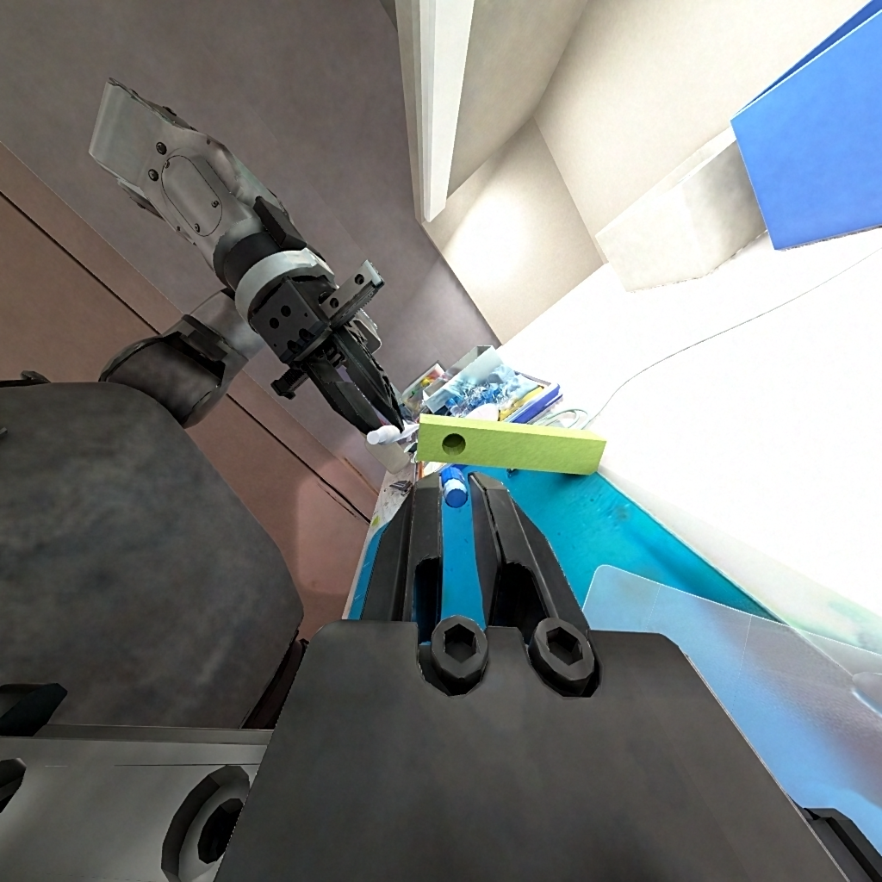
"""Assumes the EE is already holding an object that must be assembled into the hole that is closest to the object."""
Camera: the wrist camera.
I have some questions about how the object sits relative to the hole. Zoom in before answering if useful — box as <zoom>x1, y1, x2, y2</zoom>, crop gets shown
<zoom>370, 400, 500, 530</zoom>
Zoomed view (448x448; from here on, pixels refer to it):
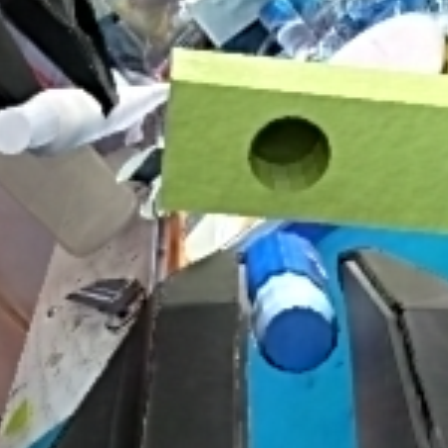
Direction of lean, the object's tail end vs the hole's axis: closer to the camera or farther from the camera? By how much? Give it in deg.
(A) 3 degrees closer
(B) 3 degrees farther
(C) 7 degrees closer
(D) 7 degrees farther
C
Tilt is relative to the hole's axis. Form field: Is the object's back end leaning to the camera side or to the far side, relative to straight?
The back end leans 7° to the camera side.
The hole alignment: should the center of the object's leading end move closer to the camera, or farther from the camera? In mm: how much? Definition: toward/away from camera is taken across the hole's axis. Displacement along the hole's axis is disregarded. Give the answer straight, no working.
closer, 3.8 mm
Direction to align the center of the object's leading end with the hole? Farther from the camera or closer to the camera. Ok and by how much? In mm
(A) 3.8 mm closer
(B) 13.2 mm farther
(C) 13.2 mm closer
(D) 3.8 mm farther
A
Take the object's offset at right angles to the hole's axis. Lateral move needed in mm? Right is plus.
5.1 mm
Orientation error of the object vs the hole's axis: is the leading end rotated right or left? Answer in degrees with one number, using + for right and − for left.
-2
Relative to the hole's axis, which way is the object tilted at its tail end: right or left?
right
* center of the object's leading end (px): (279, 271)
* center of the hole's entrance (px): (289, 155)
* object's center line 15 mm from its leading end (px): (293, 321)
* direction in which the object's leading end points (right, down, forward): [-0.07, -0.23, 0.97]
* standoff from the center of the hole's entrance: 27.7 mm
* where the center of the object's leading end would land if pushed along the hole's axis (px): (262, 185)
